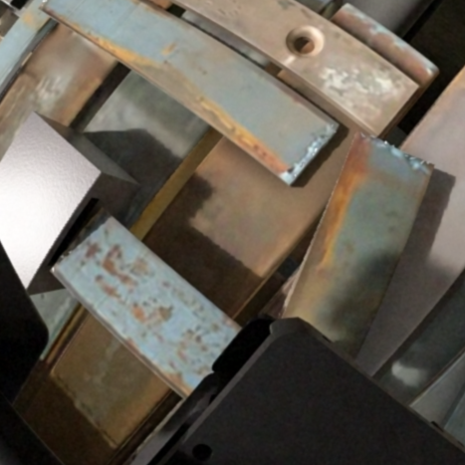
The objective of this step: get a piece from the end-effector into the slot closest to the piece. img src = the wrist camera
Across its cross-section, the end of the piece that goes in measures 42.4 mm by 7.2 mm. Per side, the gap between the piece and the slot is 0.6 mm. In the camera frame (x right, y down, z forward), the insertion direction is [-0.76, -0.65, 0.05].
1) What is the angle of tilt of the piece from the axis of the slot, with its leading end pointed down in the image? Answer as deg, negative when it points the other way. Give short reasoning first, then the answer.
Leading end at (76, 239)
50 mm back along its center line: (143, 302)
If it were straight, that would be at (144, 304)
The difference has a component of 0.5 px up in the image
At about 2.07 px/mm, that's 0.5 / 2.07 = 0.2 mm
Its back end leans asin(0.2 / 50) = 0° that way
Answer: 0

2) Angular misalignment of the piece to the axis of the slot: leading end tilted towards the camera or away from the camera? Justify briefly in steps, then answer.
If it were straight, the piece would be seen about 65° from end-on
It's seen about 61° from end-on
Its back end leans 65 - 61 = 4° towards the camera, so its leading end points away from the camera
Answer: away

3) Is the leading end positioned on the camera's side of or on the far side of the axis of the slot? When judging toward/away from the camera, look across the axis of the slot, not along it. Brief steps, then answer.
Leading end at (76, 239), slot at (72, 232)
Gap along the axis ≈ 2.7 mm
Pushed straight in, it lands at (73, 236)
Its miss has a component of 3.3 px away from the camera
Scale that way ≈ 0.84 px/mm
Offset = 3.3 / 0.84 = 3.9 mm
Answer: far side

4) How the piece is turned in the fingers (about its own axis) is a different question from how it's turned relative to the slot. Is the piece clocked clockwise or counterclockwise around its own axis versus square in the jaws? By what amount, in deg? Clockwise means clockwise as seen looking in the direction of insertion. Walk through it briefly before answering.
Across its leading end, its midline runs from (52, 270) to (102, 207)
Square in the fingers, that would run from (56, 271) to (99, 205)
So it's rolled about 11° clockwise
Answer: clockwise, 11 degrees

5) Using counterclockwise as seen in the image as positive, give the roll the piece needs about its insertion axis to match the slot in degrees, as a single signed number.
14

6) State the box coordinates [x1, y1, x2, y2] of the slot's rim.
[47, 198, 99, 266]

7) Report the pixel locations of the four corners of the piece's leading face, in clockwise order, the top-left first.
(100, 205), (105, 209), (55, 271), (48, 269)

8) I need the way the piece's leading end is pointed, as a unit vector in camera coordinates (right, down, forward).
[-0.77, -0.63, 0.12]
